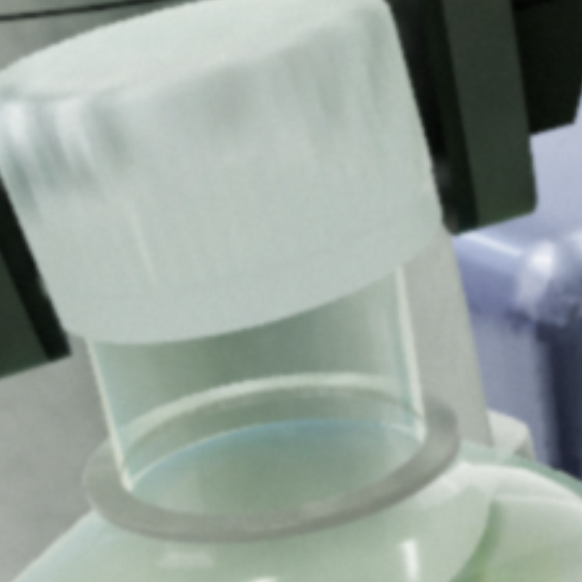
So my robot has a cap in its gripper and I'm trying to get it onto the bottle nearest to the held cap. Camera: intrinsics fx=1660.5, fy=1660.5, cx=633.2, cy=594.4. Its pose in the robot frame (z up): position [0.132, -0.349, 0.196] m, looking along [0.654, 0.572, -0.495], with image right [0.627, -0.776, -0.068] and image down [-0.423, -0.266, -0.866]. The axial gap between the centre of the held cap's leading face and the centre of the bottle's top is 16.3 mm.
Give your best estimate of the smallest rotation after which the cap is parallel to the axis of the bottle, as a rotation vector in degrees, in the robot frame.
[4, 6, 0]
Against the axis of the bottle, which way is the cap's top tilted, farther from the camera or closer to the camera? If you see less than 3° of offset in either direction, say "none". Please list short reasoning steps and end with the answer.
Bottom at (249, 258)
10 mm back along its center line: (211, 137)
If it were straight, that would be at (226, 134)
The difference has a component of 0.3 px closer to the camera
At about 3.02 px/mm, that's 0.3 / 3.02 = 0.1 mm
Its top leans asin(0.1 / 10) = 1° that way, so its bottom points farther from the camera
=> none
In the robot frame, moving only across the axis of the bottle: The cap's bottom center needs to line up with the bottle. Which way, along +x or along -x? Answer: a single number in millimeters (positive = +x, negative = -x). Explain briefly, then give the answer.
Move right ≈ -0.9 mm, along [0.81, -0.59, 0.00]
Move farther from the camera ≈ 0.2 mm, along [0.59, 0.81, 0.00]
x: -0.9 × 0.81 + 0.2 × 0.59 = -0.6 mm
=> -0.6
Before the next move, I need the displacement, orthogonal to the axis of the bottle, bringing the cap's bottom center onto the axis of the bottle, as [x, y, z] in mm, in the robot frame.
[-0.6, 0.7, 0.0]
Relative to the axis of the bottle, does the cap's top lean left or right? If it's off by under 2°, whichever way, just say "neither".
left
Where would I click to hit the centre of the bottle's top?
(274, 443)
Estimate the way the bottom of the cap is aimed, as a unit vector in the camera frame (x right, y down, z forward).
[0.18, 0.83, 0.52]
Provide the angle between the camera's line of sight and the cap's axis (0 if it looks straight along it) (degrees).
73°
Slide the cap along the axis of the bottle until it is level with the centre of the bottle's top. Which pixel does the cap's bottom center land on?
(284, 443)
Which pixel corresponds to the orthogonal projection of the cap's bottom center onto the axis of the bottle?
(238, 259)
